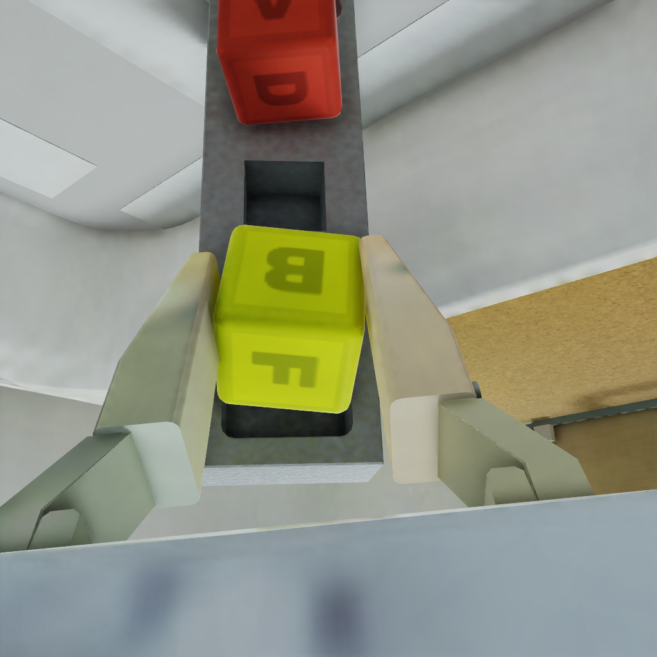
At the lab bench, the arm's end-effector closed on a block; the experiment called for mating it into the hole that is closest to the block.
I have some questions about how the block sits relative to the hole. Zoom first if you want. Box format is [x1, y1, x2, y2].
[190, 230, 450, 490]
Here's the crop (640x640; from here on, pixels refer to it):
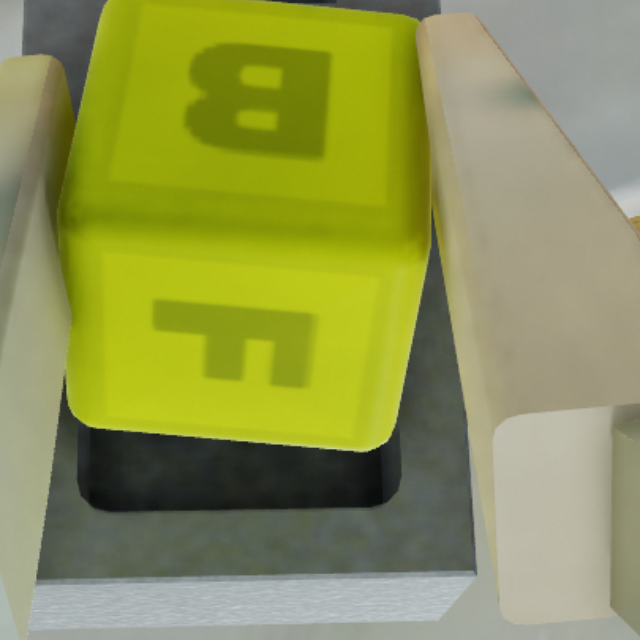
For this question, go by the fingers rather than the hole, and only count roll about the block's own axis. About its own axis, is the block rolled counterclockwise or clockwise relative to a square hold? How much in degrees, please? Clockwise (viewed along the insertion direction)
Clockwise, 6°
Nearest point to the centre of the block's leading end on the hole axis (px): [241, 325]
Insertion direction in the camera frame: [-0.08, 0.37, 0.93]
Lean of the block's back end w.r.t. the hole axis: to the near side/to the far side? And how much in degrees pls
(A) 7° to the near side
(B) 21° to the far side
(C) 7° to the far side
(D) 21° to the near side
B
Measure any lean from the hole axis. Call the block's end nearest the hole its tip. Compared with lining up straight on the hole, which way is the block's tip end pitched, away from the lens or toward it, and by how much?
Toward the lens, 21°
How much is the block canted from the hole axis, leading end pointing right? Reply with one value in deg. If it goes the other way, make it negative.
0
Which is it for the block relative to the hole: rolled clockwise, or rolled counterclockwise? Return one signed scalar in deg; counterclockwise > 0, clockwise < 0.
-6
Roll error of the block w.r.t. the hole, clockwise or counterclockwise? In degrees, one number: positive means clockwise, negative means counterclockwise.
6
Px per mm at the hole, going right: 8.5
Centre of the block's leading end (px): [241, 326]
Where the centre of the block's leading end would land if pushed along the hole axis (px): [239, 354]
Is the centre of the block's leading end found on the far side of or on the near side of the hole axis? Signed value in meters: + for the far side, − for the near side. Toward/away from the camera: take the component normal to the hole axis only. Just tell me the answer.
-0.0001
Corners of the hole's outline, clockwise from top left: [83, 209], [388, 208], [403, 506], [75, 512]
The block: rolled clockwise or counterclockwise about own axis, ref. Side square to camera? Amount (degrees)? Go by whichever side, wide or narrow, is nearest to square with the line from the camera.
Clockwise, 2°
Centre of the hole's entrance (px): [239, 353]
